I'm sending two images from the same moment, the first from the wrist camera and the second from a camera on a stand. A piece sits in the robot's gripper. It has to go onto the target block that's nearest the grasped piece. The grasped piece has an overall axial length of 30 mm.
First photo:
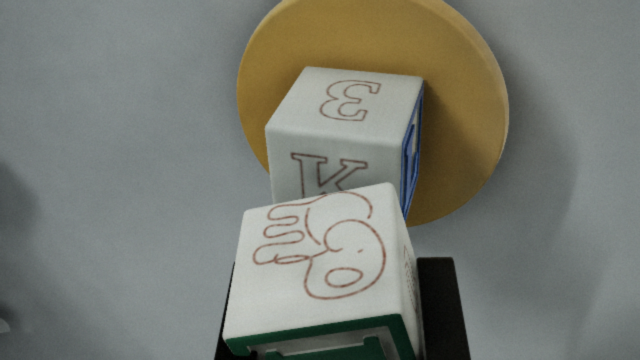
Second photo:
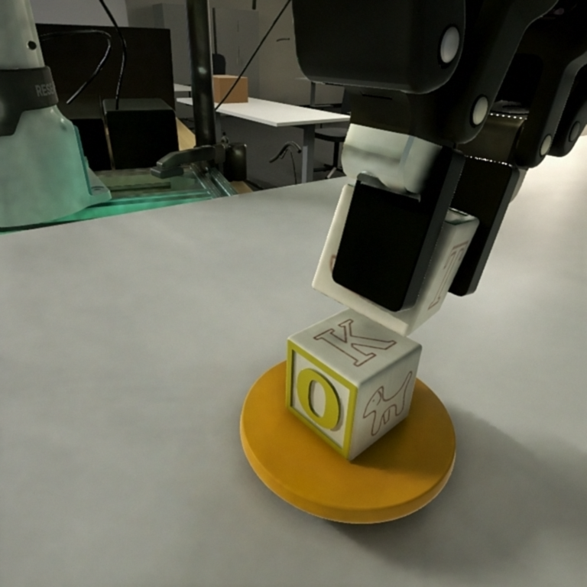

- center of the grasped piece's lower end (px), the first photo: (336,244)
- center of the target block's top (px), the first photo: (332,191)
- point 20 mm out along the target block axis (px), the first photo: (305,251)
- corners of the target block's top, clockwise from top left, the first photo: (261,125), (402,142), (398,252), (274,232)
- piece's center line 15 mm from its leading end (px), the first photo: (335,303)
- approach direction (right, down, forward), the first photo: [0.28, -0.58, 0.77]
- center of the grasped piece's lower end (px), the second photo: (377,300)
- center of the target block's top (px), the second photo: (354,340)
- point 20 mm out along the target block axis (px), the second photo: (361,283)
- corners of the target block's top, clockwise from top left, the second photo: (285,336), (351,304), (425,344), (359,387)
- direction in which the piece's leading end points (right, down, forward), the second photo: [-0.27, 0.88, 0.39]
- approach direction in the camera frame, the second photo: [-0.03, 0.87, 0.49]
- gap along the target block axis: 13.7 mm
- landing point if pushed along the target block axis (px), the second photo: (371,339)
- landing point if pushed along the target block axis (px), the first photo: (352,204)
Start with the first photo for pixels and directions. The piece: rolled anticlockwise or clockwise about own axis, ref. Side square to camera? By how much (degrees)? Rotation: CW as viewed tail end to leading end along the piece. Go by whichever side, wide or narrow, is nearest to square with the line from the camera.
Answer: anticlockwise, 16°
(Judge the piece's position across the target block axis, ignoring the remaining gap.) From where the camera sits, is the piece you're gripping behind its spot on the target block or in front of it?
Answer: Behind
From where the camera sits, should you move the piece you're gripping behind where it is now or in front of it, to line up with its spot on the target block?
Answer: In front
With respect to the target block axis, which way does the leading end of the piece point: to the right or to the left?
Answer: left
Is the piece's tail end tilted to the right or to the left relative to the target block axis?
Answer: right
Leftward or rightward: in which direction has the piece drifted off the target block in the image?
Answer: Rightward
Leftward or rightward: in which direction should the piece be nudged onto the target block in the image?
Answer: Leftward
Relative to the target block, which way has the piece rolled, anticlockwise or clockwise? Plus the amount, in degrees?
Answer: anticlockwise, 13°
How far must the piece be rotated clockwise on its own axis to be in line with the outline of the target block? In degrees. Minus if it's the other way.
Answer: +13
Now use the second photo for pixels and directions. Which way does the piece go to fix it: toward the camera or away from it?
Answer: Toward the camera, 1.9 mm.
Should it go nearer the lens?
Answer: Yes
